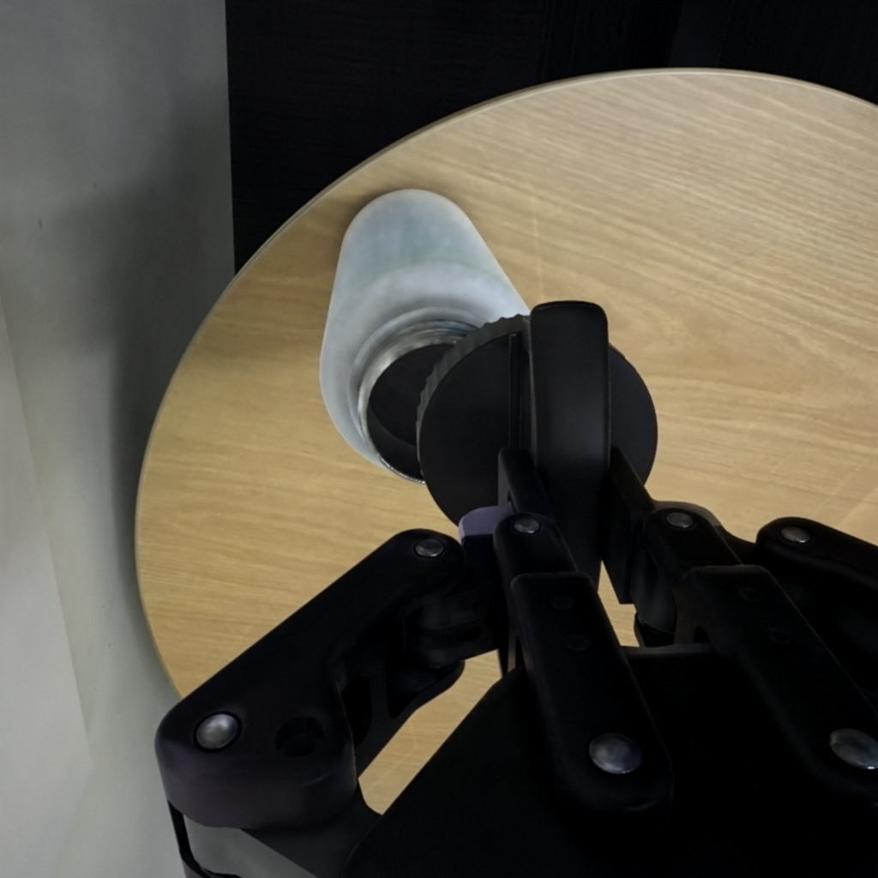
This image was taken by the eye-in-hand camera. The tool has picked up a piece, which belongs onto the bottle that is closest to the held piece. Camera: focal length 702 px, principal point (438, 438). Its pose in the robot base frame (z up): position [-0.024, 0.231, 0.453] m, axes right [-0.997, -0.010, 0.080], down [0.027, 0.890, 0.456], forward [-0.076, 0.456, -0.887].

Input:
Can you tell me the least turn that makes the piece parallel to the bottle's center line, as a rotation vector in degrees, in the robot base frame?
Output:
[-7, -3, 0]

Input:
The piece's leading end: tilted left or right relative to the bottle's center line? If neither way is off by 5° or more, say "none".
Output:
none

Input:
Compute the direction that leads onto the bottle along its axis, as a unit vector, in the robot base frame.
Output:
[0.00, 0.00, -1.00]

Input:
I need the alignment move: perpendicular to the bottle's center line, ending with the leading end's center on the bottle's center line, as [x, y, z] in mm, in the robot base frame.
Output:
[24.1, 10.9, 0.0]

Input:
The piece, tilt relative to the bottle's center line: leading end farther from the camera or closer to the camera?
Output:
farther

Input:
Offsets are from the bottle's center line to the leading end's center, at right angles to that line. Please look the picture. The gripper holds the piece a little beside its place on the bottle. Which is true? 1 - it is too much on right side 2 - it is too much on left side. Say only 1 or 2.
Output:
1

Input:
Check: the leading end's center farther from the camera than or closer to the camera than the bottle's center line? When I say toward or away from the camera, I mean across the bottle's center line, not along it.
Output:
closer

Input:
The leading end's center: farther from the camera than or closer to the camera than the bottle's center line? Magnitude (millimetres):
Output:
closer, 3.0 mm
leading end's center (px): (527, 423)
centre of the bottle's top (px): (442, 417)
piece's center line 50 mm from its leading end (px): (558, 490)
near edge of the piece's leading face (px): (497, 317)
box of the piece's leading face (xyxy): [417, 312, 638, 521]
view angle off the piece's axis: 21°
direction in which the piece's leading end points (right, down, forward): [-0.03, -0.35, 0.94]
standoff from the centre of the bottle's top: 28.7 mm
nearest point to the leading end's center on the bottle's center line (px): (449, 456)
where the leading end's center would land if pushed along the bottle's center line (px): (511, 387)
